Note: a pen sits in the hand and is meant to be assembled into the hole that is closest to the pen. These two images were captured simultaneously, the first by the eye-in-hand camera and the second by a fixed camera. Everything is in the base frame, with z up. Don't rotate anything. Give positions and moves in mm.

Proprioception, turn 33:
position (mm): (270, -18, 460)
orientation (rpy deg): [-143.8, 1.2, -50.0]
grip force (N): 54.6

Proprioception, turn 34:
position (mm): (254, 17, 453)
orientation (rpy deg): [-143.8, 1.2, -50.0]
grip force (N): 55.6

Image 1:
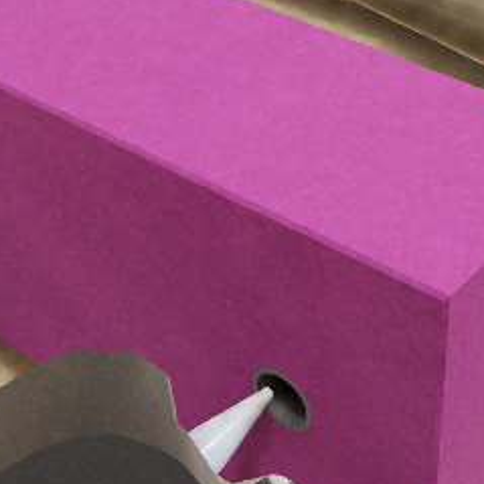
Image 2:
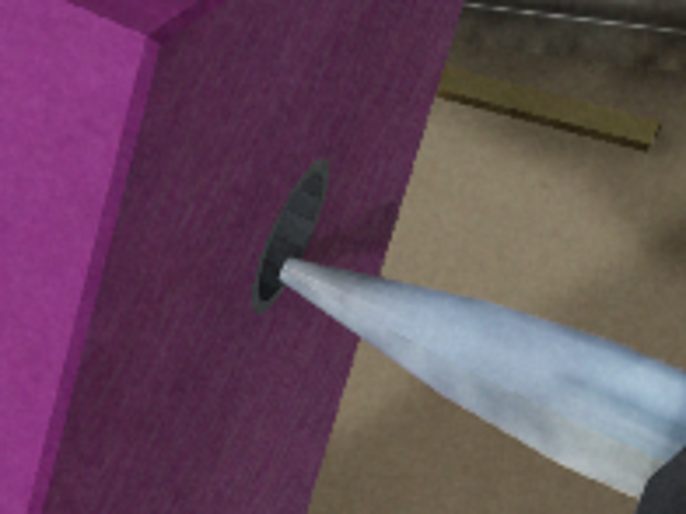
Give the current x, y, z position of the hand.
(254, 17, 453)
